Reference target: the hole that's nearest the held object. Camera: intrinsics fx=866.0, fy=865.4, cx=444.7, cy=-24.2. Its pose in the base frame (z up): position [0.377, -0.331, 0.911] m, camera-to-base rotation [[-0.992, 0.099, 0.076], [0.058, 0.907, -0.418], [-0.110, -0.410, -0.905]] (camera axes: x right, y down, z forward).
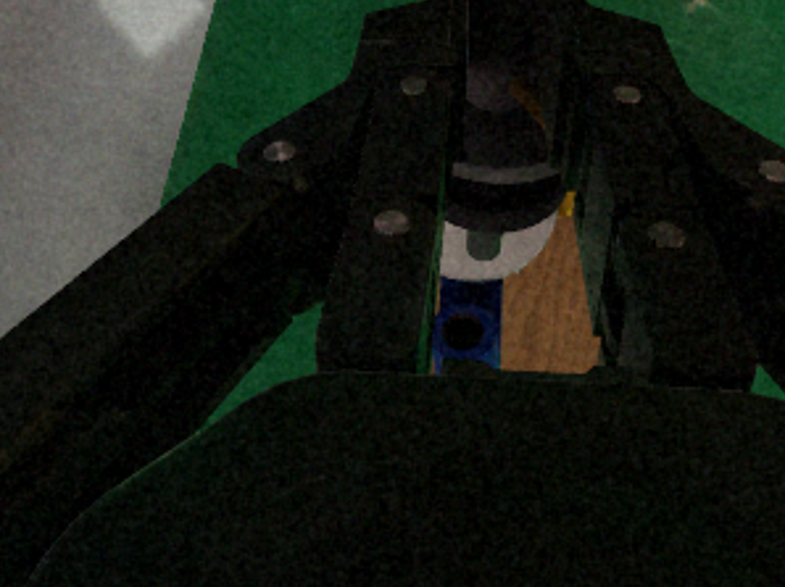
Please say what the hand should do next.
Tilt the held object's back end 6° left and 4° toward the camera, pivoting on its leading end. Shift the held object 0.007 m left. Then guide it straight in.

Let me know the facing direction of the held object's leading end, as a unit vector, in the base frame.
[0.15, 0.52, -0.84]

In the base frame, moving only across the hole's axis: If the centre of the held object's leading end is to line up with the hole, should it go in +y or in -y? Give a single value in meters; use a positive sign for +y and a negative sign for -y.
0.000

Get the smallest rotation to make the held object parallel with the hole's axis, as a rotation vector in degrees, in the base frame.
[-4, 5, 2]

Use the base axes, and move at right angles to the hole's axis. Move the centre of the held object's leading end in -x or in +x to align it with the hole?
+x

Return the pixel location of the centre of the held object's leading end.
x=483, y=249

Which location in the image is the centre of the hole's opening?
x=462, y=331

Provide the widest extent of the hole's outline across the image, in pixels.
34 px

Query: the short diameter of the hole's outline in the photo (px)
32 px

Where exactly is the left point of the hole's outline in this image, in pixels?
x=445, y=332

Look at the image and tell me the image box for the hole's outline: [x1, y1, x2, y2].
[445, 315, 480, 347]

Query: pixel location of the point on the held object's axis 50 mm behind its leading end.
x=496, y=84

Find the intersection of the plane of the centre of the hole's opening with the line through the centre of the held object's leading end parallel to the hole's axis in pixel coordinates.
x=488, y=327
